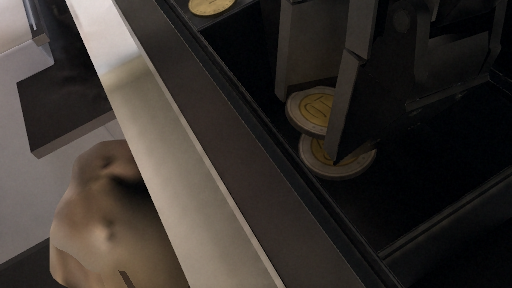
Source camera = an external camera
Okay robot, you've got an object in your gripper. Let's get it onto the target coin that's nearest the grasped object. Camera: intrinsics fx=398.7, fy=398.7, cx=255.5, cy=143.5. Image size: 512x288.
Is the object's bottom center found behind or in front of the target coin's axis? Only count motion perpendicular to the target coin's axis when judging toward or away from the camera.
behind
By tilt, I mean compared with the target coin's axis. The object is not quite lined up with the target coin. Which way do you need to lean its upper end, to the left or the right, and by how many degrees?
To the left, 15.2°
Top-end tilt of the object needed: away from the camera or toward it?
The top end needs tilting 10.0° toward the camera.
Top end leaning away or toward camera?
away
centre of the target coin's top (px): (336, 144)
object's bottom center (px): (324, 113)
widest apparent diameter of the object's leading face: 80 px
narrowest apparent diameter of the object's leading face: 49 px
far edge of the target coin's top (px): (334, 114)
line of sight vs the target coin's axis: 35.8°
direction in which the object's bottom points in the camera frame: [-0.08, 0.71, 0.70]
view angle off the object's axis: 51.7°
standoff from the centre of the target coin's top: 10 mm
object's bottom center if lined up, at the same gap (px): (335, 127)
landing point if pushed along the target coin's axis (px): (326, 130)
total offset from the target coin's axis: 7 mm
